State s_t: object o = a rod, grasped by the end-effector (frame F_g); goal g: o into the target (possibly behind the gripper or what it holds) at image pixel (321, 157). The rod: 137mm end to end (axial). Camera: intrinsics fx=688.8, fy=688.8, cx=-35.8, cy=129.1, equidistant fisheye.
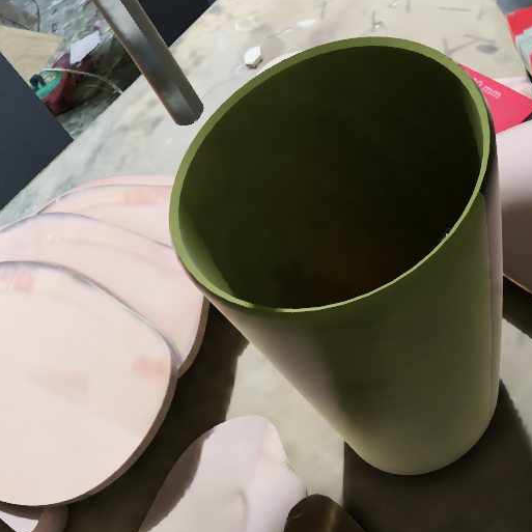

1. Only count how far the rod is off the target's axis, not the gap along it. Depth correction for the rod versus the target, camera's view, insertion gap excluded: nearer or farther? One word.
farther

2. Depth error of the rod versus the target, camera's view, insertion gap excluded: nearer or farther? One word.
nearer

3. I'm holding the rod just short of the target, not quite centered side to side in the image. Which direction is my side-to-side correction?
Rightward.

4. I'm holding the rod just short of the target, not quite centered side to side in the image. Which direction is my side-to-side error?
Leftward.
